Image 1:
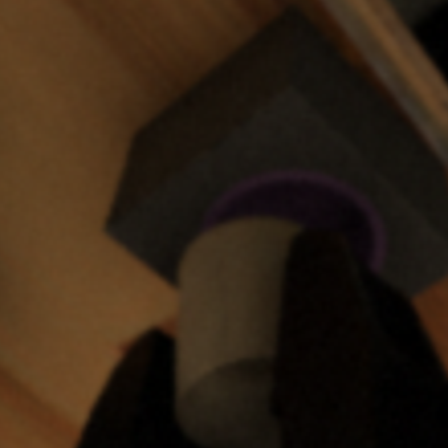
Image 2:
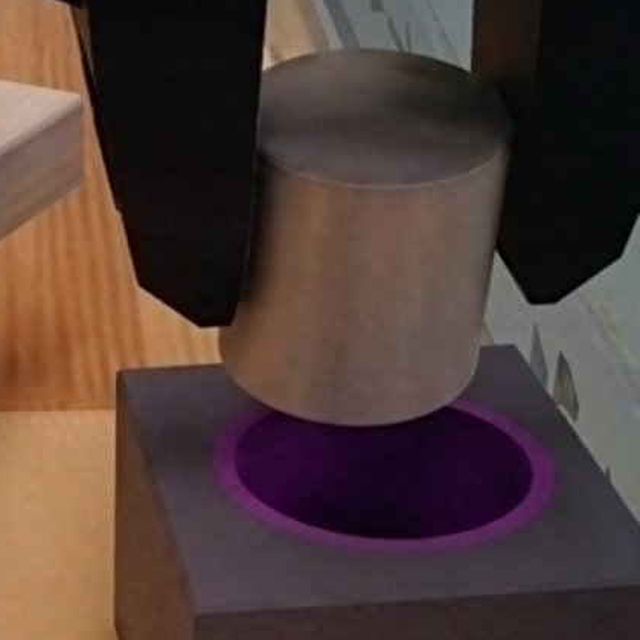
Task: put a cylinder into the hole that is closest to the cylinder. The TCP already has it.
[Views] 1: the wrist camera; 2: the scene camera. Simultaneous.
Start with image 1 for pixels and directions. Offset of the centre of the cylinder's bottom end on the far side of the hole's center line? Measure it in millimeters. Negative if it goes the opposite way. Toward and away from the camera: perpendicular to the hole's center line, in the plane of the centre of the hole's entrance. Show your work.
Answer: Image 1: leading end at (255, 270), hole at (292, 247)
Image 2: leading end at (346, 351), hole at (381, 462)
Let g be the gap along the axis, d the offset away from image 1's camera, and s the offset to the right in image 1
s ≈ -6.9 mm
In image 1 it looks 4.4 mm out along the axis: 0.62 g + 0.78 d + 0.02 s = 4.4
In image 2 it looks 12.2 mm out along the axis: 0.87 g - 0.43 d - 0.23 s = 12.2
Solving: g = 10.8 mm, d = -2.8 mm
Answer: -2.8
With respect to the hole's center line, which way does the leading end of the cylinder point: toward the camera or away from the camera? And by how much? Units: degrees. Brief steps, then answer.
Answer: If it were straight, the cylinder would be seen about 40° from end-on
It's seen about 47° from end-on
Its rear end leans 47 - 40 = 7° away from the camera, so its leading end points toward the camera
Answer: 7° toward
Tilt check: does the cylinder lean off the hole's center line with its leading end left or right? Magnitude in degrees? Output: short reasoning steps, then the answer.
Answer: Leading end at (255, 270)
30 mm back along its center line: (265, 409)
If it were straight, that would be at (246, 394)
The difference has a component of 20.0 px right
At about 6.33 px/mm, that's 20.0 / 6.33 = 3.2 mm
Its rear end leans asin(3.2 / 30) = 6° that way, so its leading end points left
Answer: 6° left
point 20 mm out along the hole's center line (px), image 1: (291, 317)
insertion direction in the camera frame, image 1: [0.00, -0.55, 0.84]
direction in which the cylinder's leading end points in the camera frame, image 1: [-0.10, -0.64, 0.76]
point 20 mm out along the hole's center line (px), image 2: (394, 300)
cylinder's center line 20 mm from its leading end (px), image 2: (362, 197)
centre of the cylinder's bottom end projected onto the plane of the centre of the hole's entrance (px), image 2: (340, 435)
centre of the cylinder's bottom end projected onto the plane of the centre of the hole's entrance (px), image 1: (258, 234)
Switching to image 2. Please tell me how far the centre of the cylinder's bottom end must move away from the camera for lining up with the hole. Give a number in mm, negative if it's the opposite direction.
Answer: -5.7
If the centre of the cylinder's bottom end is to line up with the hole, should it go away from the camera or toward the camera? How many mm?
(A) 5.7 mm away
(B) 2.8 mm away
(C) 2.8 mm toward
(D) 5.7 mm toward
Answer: D
